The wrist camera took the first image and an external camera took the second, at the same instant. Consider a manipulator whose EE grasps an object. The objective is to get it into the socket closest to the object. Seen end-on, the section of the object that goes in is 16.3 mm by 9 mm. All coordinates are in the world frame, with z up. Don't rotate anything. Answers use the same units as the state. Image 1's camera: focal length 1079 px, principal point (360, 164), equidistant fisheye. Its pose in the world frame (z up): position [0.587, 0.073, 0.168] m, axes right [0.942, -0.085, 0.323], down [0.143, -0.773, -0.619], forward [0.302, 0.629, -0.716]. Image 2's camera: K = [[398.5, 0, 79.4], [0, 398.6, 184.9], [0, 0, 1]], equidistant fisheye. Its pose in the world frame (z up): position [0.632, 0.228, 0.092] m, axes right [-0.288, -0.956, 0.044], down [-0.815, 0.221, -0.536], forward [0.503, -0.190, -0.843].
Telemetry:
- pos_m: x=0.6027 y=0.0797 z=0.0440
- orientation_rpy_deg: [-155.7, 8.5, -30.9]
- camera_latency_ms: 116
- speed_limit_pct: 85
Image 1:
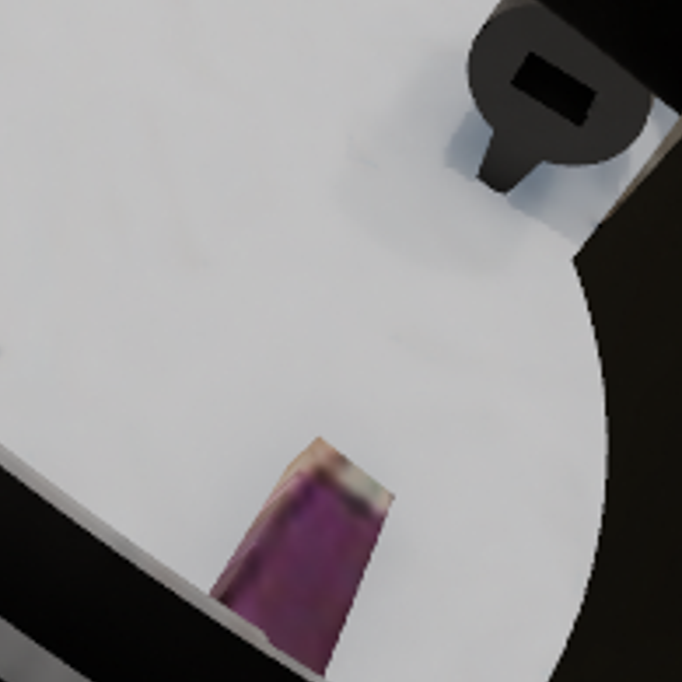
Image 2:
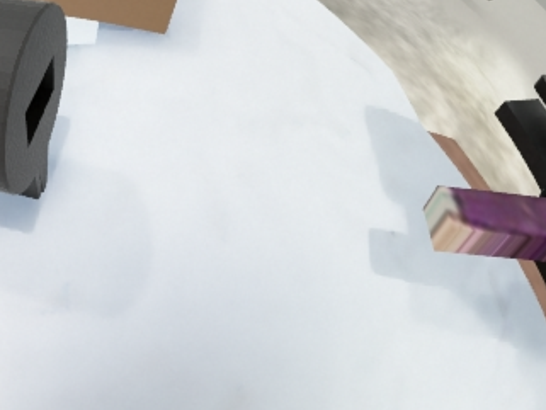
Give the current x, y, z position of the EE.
x=0.6027 y=0.0797 z=0.0440

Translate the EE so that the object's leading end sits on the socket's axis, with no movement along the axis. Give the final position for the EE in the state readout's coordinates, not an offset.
x=0.6027 y=0.0797 z=0.0471
